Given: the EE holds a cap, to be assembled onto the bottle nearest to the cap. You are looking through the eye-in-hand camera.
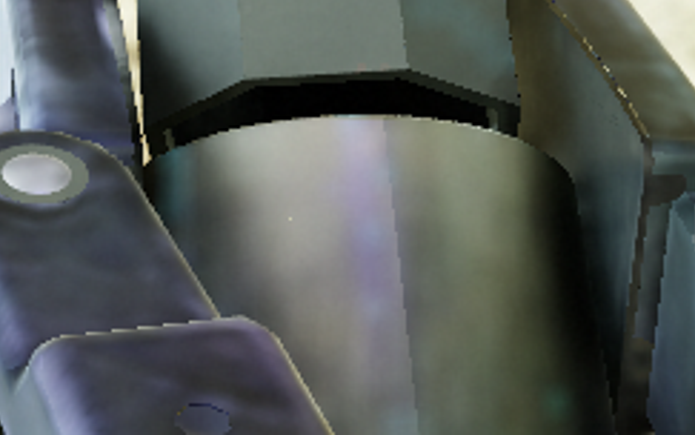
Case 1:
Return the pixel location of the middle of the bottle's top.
(330, 147)
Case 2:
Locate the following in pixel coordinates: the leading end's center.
(335, 209)
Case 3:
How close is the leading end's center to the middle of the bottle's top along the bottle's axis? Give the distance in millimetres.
3.3 mm
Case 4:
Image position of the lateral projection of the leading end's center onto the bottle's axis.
(334, 193)
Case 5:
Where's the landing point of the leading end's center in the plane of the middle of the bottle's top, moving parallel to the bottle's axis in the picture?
(330, 164)
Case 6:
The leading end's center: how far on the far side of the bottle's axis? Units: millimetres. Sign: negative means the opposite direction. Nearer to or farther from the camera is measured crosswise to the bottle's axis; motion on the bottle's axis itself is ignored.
3.2
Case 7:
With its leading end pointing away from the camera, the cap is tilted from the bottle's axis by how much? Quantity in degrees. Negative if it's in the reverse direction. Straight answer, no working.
2
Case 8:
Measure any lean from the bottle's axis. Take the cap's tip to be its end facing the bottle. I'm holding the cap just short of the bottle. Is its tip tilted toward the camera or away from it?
Away from the camera.
